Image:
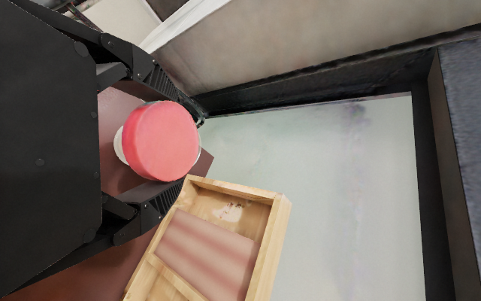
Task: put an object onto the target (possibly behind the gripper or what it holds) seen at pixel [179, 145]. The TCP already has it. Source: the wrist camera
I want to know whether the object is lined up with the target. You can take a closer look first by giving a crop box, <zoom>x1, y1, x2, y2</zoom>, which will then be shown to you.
<zoom>40, 60, 250, 270</zoom>
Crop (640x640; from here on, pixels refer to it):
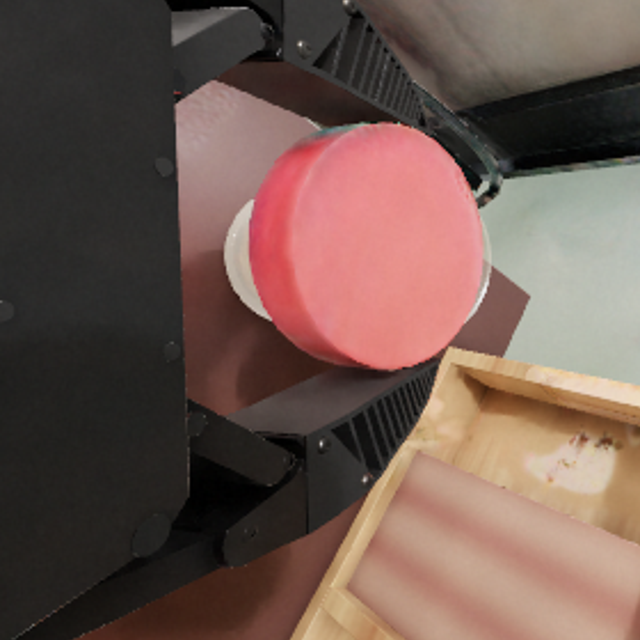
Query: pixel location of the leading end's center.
[370, 247]
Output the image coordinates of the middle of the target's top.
[424, 259]
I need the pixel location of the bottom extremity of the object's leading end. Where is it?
[370, 364]
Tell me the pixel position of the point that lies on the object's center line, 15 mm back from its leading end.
[406, 247]
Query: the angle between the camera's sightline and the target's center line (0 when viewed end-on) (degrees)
32.7°
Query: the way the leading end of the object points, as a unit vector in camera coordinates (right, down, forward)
[-0.91, -0.02, 0.41]
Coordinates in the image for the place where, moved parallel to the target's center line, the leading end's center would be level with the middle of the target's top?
[338, 247]
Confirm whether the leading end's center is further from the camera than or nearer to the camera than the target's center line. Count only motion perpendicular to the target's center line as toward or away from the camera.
nearer
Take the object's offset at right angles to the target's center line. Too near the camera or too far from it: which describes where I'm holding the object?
Too near the camera.
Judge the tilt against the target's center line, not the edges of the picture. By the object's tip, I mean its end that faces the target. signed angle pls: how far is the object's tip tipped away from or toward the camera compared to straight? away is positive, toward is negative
-13.5°
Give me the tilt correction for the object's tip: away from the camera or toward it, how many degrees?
Away from the camera, 13.5°
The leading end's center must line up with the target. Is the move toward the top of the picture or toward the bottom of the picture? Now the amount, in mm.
down, 3.7 mm
